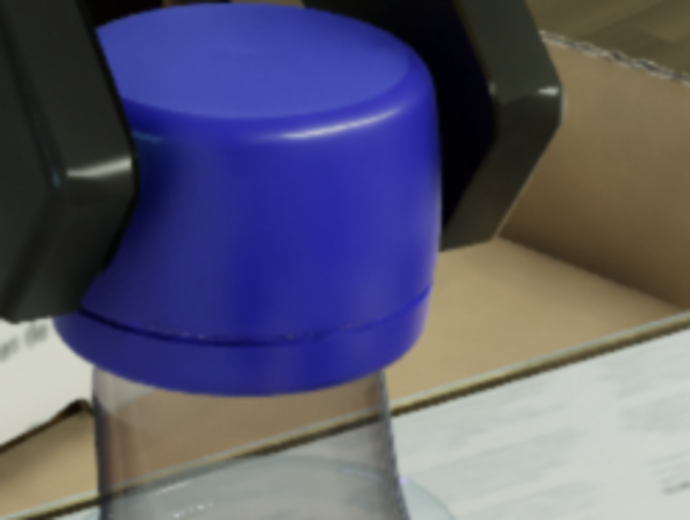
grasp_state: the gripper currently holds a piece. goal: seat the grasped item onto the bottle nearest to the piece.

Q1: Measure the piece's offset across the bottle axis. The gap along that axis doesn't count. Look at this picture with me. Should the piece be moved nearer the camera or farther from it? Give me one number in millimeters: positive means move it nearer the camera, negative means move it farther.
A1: -1.5 mm

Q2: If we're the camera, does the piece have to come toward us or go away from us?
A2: away from us

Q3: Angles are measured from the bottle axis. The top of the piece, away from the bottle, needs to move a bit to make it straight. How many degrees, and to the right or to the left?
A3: 6° to the left

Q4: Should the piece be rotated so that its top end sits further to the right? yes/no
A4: no

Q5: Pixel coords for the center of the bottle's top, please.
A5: (236, 364)

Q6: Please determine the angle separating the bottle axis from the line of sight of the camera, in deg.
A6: 61°

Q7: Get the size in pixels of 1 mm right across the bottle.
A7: 12.9

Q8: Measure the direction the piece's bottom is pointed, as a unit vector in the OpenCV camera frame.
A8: [-0.04, 0.93, 0.37]

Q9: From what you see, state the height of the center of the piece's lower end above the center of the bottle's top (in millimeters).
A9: 4.4 mm

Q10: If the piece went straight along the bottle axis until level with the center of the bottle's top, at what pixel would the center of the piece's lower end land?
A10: (244, 373)

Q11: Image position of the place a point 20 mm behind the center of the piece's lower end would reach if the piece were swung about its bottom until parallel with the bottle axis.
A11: (215, 91)

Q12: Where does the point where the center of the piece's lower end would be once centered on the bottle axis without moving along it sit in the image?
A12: (231, 314)
